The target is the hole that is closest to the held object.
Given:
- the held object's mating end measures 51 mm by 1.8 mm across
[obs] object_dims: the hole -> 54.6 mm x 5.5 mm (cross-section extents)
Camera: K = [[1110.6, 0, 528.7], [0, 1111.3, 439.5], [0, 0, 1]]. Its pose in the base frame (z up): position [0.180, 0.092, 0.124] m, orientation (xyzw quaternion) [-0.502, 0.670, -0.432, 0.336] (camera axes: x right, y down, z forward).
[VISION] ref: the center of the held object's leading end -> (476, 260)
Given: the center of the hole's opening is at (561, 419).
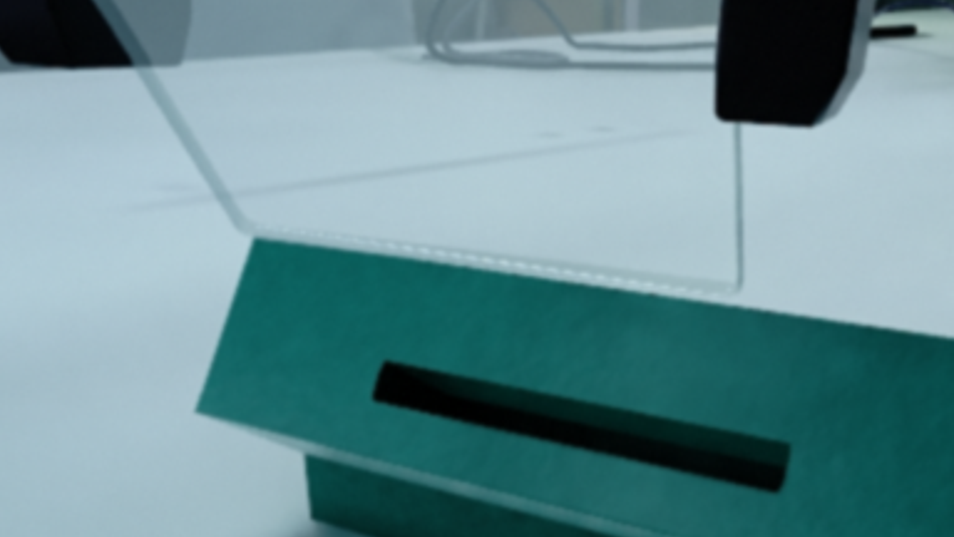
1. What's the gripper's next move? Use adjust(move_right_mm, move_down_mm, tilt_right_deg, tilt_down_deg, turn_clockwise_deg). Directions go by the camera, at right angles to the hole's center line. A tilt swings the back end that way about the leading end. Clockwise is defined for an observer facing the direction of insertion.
adjust(-3.7, 8.0, -15, 13, 7)
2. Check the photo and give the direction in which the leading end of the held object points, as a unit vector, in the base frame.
[0.53, -0.32, -0.78]
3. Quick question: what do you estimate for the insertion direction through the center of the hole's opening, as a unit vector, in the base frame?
[0.56, -0.60, -0.57]
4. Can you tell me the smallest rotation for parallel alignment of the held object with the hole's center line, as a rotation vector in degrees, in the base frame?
[-17, -8, -8]
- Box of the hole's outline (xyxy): [370, 359, 793, 493]
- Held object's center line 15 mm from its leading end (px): (437, 151)
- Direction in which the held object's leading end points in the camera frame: [0.18, 0.47, 0.86]
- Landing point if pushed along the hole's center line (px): (589, 350)
